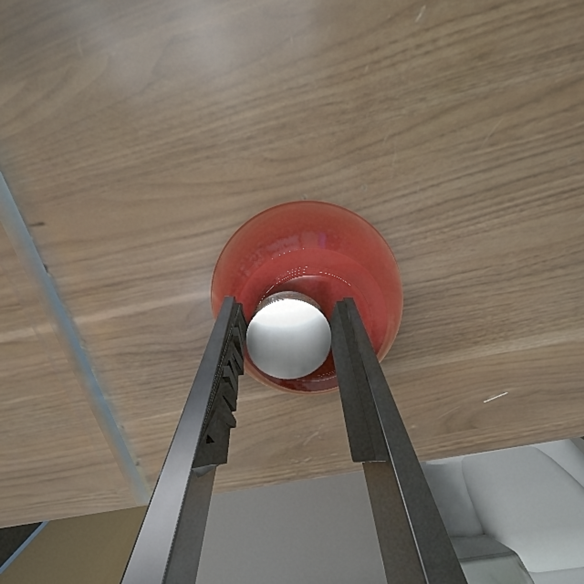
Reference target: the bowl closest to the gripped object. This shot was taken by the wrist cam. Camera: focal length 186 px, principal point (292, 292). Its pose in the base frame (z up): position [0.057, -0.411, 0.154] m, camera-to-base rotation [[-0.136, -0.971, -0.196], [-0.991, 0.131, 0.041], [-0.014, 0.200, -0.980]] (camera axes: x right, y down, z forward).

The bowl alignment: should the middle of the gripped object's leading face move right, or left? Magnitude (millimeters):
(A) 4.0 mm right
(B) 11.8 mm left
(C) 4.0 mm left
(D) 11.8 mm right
D

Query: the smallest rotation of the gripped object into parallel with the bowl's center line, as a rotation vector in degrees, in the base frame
[-4, 0, 0]

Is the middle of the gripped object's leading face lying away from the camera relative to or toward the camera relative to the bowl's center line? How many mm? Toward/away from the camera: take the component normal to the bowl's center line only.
Toward, 4.6 mm

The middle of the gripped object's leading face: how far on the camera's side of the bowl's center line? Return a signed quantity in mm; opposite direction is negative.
4.6

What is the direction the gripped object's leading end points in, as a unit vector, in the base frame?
[0.01, 0.06, -1.00]

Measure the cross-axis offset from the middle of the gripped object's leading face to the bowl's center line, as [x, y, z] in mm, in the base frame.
[-5.3, -11.5, 0.0]

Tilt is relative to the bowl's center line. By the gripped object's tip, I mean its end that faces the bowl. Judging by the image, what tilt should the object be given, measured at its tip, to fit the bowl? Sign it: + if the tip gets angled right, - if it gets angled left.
4°

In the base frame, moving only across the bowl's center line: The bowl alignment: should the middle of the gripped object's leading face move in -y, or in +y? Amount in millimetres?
-y, 11.5 mm
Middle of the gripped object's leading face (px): (288, 329)
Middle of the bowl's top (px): (310, 327)
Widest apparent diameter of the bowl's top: 108 px
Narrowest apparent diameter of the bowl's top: 101 px
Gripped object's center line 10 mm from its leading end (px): (289, 338)
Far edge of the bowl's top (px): (313, 375)
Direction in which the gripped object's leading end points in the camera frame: [-0.05, -0.20, 0.98]
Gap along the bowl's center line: 11.4 mm
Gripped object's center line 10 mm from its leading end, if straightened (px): (287, 338)
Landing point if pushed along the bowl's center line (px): (289, 321)
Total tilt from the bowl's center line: 4 degrees
